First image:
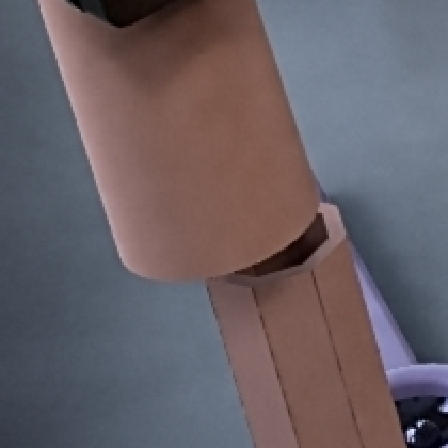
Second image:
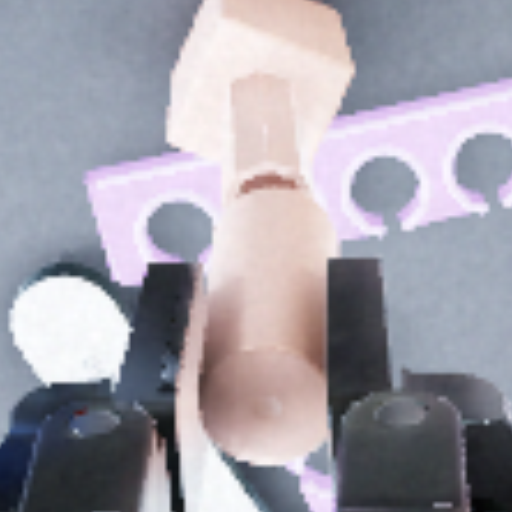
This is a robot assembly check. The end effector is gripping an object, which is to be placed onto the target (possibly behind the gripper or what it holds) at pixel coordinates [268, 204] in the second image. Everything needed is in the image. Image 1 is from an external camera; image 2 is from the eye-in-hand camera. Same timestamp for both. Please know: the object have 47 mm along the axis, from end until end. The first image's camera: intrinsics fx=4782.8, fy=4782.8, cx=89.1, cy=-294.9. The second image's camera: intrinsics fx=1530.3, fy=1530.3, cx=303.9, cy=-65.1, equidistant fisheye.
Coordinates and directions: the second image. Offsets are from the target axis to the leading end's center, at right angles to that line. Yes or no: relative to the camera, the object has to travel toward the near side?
Yes

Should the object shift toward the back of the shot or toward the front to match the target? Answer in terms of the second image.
Toward the front

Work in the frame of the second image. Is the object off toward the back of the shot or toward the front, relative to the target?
Toward the back

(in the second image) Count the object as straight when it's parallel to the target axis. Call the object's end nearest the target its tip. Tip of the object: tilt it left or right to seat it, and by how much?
Left by 3.6°

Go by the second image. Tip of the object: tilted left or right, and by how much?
Right by 3.6°
